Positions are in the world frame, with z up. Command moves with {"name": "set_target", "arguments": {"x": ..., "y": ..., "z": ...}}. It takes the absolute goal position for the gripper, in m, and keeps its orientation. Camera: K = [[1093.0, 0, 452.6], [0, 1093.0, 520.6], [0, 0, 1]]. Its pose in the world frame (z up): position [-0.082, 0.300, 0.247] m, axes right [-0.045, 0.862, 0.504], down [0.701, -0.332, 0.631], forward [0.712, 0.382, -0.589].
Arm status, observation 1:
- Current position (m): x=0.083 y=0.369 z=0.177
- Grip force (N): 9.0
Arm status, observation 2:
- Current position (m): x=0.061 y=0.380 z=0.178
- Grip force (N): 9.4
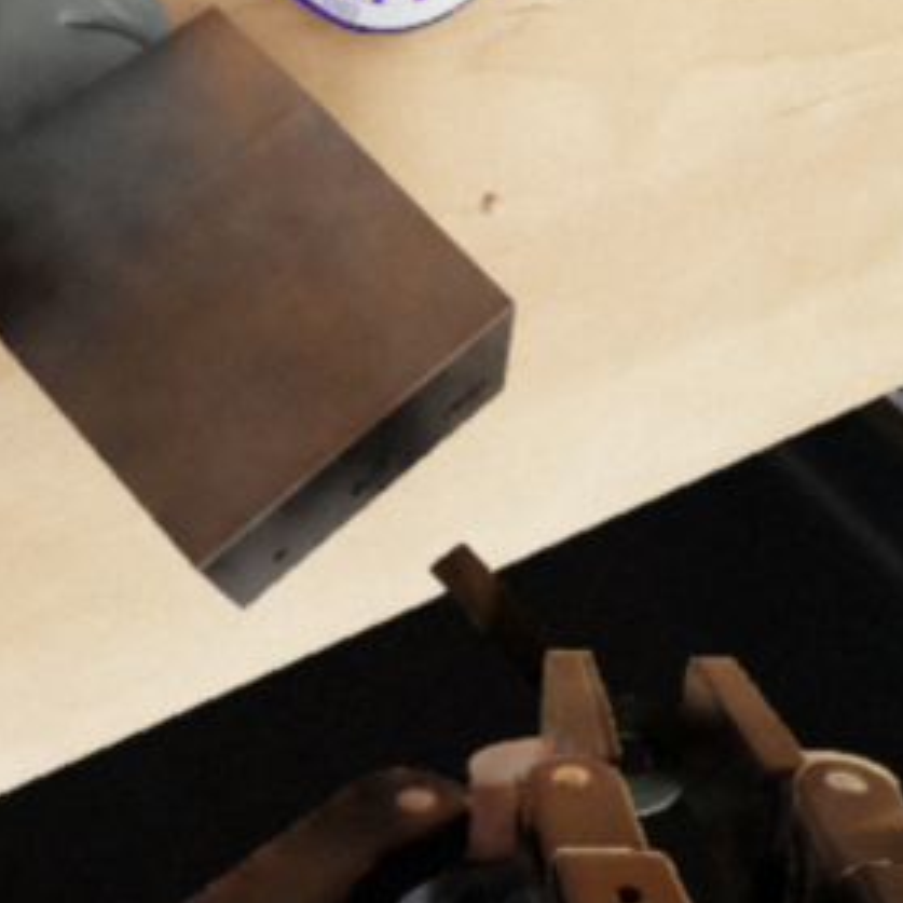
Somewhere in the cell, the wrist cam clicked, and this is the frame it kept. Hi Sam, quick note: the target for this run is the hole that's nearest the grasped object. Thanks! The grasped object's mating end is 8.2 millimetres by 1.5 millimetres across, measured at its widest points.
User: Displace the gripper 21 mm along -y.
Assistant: {"name": "set_target", "arguments": {"x": 0.061, "y": 0.359, "z": 0.178}}

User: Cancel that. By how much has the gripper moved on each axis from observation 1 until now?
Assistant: x=-0.022 y=0.011 z=0.001

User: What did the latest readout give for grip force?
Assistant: 9.4 N
